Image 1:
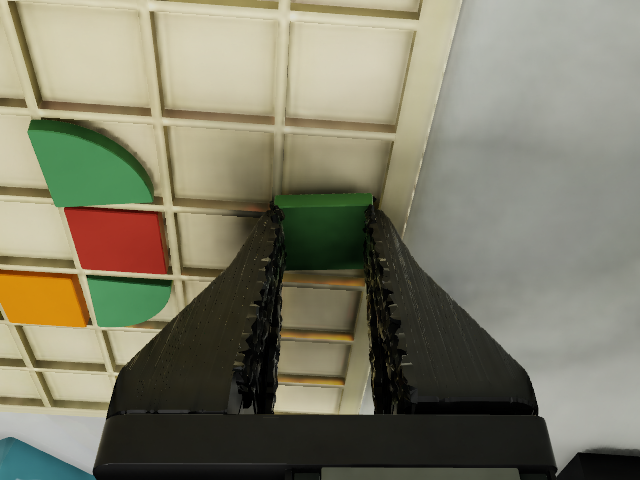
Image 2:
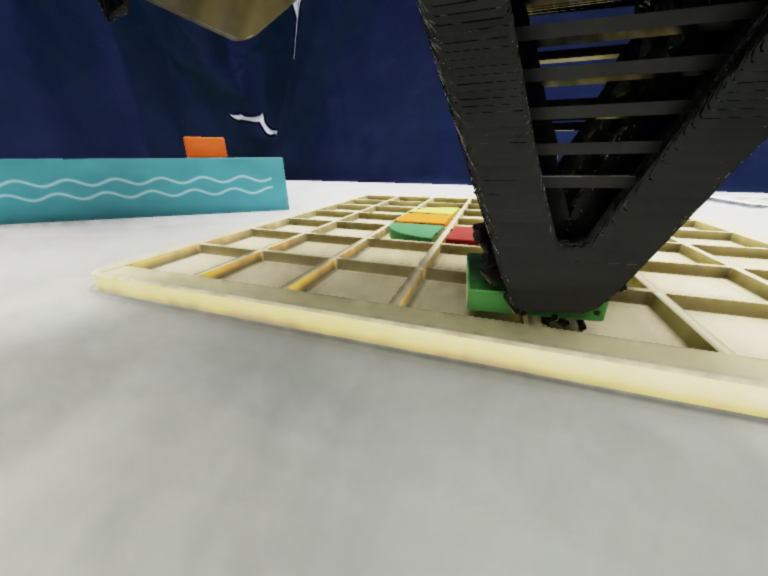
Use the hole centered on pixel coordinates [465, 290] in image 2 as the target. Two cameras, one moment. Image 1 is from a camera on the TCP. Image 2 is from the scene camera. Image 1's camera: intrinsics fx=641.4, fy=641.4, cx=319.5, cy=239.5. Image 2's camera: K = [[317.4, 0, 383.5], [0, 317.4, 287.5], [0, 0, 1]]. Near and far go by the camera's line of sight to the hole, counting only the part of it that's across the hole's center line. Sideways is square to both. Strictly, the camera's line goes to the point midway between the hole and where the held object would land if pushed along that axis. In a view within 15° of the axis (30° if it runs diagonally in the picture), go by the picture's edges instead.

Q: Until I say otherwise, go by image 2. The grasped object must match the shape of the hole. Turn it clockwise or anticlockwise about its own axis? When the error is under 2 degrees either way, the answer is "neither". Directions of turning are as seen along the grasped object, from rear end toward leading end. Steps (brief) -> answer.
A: Across its leading end, its midline runs from (466, 286) to (582, 294)
Matched to the hole, that would run from (466, 284) to (584, 297)
So it's rolled about 6° anticlockwise
Answer: Clockwise
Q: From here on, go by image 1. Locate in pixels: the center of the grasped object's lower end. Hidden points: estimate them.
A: (324, 227)
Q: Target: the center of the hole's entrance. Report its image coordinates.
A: (324, 254)
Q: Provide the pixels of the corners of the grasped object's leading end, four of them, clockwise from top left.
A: (274, 194), (372, 192), (370, 257), (282, 259)
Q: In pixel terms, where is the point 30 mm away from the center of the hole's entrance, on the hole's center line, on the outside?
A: (322, 339)
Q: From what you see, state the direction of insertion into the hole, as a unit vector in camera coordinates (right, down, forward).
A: [0.03, -0.73, 0.69]
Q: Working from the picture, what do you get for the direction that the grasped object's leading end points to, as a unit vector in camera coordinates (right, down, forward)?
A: [0.00, -0.73, 0.68]
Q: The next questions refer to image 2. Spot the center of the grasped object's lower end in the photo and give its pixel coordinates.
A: (522, 290)
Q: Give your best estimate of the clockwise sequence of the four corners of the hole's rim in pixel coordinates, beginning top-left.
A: (423, 268), (522, 278), (529, 325), (396, 305)
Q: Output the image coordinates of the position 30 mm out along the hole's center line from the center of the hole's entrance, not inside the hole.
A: (478, 161)
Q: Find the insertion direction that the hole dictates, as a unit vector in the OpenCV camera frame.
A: [0.01, 0.92, 0.38]
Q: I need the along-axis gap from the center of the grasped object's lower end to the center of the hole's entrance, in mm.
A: 1.4 mm
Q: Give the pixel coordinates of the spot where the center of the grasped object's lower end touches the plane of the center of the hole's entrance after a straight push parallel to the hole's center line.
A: (521, 295)
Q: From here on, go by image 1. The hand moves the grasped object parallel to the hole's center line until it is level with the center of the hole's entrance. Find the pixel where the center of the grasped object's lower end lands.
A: (324, 223)
